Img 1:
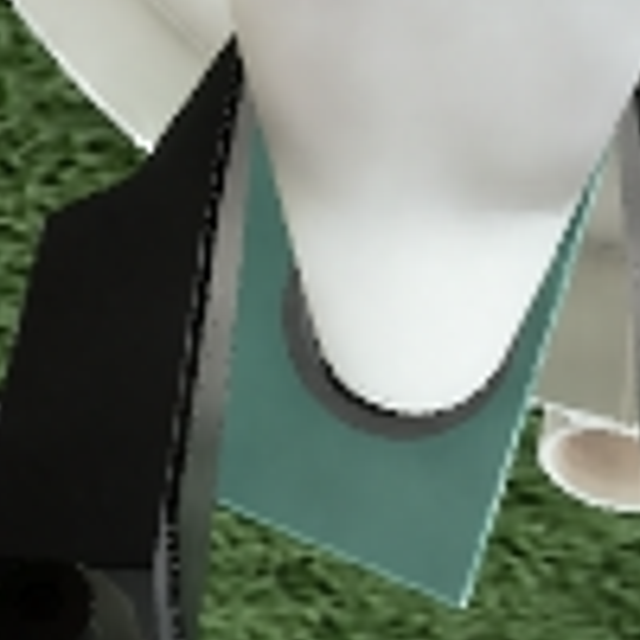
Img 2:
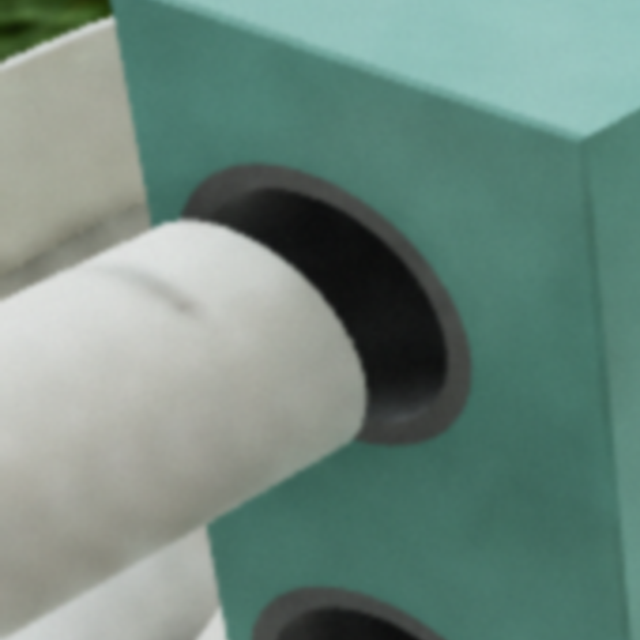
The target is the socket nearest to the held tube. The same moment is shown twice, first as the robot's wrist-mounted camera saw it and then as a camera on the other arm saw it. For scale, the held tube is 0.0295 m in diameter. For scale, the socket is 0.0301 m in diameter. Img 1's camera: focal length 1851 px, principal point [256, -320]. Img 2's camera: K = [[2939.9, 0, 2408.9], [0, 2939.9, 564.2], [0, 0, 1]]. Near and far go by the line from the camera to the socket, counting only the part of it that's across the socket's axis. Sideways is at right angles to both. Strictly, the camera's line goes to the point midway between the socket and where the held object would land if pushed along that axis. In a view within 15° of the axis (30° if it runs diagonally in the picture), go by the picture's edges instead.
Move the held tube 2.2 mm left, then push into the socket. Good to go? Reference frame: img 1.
No. Tilt the held tube's tail end 3° left, pivoting on its leading end. Then make that move, and guide it straight in.
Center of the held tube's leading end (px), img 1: [412, 305]
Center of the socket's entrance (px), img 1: [400, 311]
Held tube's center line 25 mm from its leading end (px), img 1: [414, 280]
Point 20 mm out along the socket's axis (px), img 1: [393, 292]
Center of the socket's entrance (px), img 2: [325, 308]
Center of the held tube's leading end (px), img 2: [252, 338]
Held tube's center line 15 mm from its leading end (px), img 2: [136, 398]
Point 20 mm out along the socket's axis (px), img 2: [183, 386]
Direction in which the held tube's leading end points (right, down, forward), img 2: [0.24, -0.51, 0.83]
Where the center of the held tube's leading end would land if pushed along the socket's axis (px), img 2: [309, 307]
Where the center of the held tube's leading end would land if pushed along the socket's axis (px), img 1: [414, 312]
